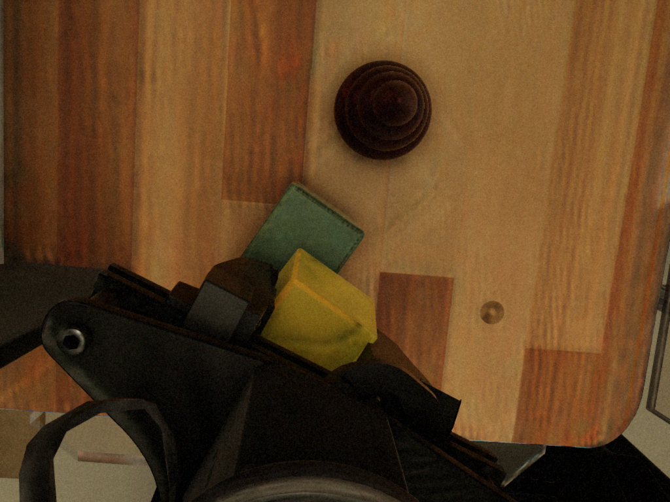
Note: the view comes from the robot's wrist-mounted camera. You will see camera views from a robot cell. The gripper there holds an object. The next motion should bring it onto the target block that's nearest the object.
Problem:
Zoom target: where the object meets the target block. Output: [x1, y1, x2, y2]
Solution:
[70, 92, 480, 502]
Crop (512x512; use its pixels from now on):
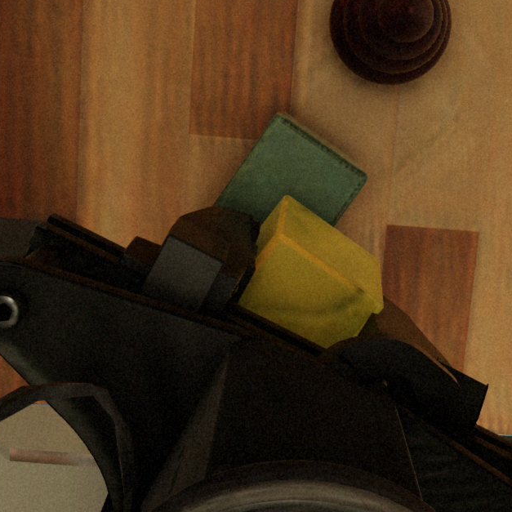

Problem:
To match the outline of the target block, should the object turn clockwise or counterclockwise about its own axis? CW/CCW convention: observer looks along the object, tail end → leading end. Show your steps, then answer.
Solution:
Across its leading end, its midline runs from (251, 237) to (344, 302)
Matched to the target block, that would run from (249, 238) to (345, 301)
So it's rolled about 2° clockwise
Answer: counterclockwise

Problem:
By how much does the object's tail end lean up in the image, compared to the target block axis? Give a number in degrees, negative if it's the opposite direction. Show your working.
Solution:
Leading end at (298, 270)
20 mm back along its center line: (294, 304)
If it were straight, that would be at (297, 293)
The difference has a component of 11.9 px down in the image
At about 4.33 px/mm, that's 11.9 / 4.33 = 2.7 mm
Its tail end leans asin(2.7 / 20) = 8° that way, so its leading end points up in the image
Answer: -8

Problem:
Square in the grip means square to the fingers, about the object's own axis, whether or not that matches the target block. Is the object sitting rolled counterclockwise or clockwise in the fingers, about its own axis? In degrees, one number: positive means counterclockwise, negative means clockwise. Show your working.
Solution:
Across its leading end, its midline runs from (251, 237) to (344, 302)
Square in the fingers, that would run from (246, 243) to (349, 296)
So it's rolled about 8° clockwise
Answer: -8

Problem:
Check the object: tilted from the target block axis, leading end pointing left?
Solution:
no

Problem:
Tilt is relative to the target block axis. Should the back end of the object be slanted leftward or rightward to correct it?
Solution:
It should be slanted rightward.

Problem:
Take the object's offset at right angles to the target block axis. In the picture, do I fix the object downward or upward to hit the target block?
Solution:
Fix it upward in the picture.

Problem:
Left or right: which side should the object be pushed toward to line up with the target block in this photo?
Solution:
left

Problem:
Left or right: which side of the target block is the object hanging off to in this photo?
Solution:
right

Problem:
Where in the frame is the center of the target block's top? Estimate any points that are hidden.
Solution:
(256, 241)

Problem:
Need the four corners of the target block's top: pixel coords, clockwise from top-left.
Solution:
(276, 112), (370, 177), (237, 363), (144, 303)

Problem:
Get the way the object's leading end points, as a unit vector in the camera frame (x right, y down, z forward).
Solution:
[0.00, -0.29, 0.96]

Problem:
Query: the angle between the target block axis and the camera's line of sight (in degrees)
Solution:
13

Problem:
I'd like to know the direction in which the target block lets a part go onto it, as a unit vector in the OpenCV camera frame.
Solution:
[-0.03, -0.16, 0.99]

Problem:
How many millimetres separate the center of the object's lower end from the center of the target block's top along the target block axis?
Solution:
Can't tell exactly from nearly end-on: probably 0 to 17 mm. A look from the side would help.

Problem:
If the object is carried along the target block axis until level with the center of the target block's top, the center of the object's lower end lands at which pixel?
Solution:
(299, 259)
